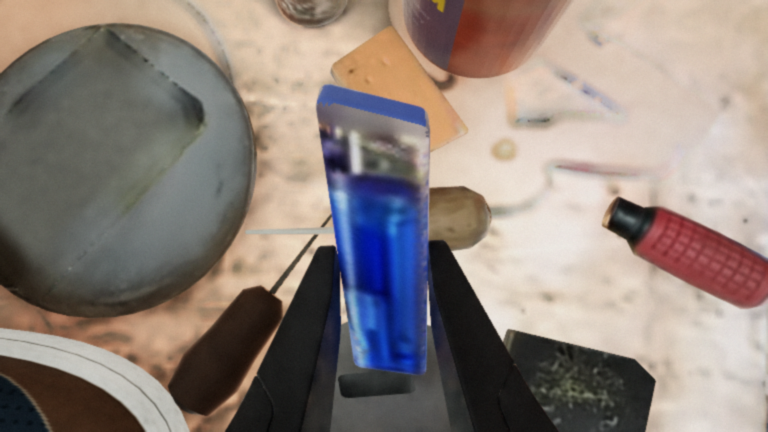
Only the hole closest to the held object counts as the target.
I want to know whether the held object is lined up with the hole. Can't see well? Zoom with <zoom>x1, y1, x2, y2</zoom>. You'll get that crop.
<zoom>190, 12, 610, 432</zoom>
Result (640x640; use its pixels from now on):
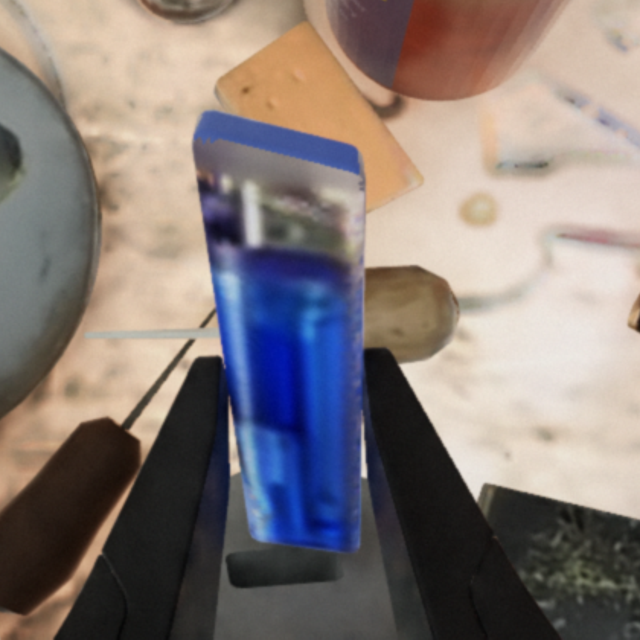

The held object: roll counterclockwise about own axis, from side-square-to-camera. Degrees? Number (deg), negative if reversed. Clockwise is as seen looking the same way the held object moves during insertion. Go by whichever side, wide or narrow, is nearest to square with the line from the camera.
-13.5

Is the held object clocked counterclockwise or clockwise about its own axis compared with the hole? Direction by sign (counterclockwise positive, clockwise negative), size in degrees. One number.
-13.6

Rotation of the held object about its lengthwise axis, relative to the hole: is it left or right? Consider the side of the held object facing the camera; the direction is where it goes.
left

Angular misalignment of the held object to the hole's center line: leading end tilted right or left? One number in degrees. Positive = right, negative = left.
-0.3

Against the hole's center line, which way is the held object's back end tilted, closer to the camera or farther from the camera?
closer

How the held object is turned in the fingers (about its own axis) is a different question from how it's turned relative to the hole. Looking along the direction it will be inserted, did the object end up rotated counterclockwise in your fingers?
No

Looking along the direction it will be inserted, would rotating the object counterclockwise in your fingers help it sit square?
Yes
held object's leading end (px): (304, 531)
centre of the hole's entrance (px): (283, 566)
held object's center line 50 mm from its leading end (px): (290, 326)
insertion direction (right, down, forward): [0.07, 0.89, 0.46]
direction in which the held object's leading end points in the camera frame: [0.05, 0.78, 0.63]
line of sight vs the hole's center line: 45.2°
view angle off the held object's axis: 35.8°
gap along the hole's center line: 9 mm
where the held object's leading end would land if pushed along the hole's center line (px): (307, 565)
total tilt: 11.6°
